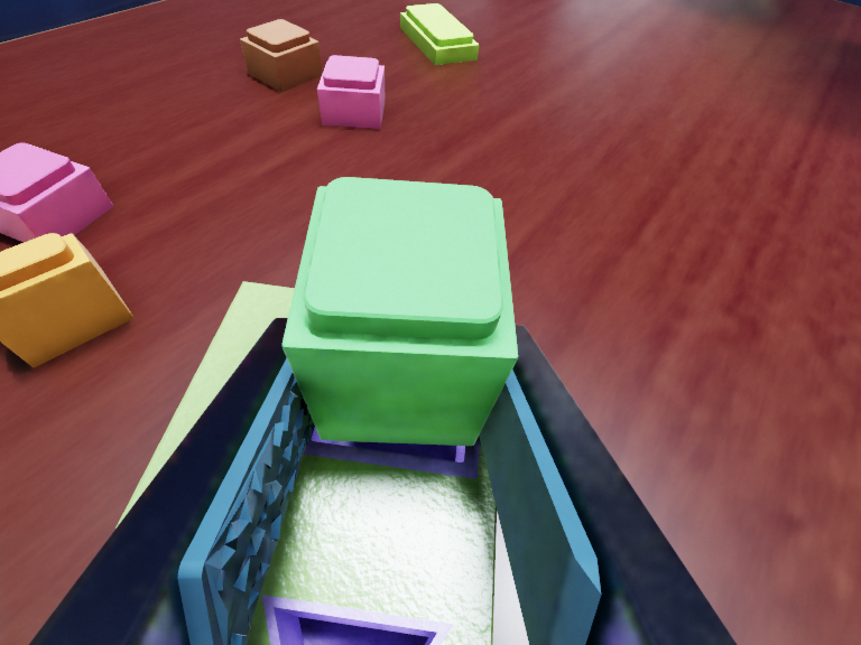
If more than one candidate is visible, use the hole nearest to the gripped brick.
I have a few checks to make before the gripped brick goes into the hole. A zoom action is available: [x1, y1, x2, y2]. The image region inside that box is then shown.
[250, 160, 670, 580]
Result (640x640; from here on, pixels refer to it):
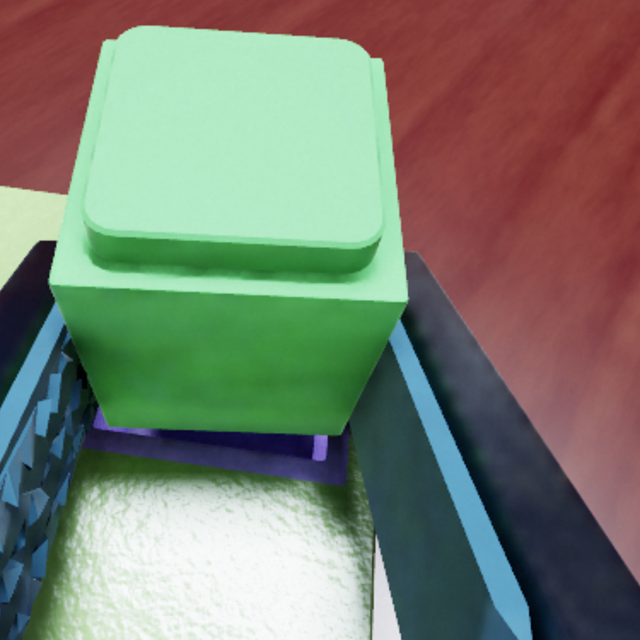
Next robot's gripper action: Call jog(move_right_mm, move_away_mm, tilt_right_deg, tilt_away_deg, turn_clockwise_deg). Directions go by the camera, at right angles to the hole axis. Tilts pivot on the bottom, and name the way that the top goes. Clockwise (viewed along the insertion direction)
jog(-0.4, -0.6, -1, 4, 6)
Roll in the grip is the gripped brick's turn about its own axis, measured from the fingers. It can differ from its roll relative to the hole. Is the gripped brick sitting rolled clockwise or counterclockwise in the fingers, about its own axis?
clockwise
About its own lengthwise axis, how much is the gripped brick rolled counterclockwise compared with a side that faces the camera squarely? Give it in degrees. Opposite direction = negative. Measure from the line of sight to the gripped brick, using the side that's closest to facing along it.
-1
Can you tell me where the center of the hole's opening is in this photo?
[227, 341]
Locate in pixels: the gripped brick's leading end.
[231, 325]
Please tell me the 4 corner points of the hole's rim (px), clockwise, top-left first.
[147, 243], [340, 269], [325, 461], [92, 427]
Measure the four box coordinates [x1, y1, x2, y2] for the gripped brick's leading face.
[106, 231, 341, 436]
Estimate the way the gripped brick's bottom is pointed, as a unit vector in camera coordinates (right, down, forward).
[-0.07, 0.54, 0.84]
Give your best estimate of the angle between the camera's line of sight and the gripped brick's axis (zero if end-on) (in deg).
26°
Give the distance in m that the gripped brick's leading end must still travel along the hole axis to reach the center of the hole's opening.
0.0036 m
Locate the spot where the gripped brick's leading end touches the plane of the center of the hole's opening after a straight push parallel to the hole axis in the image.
[230, 338]
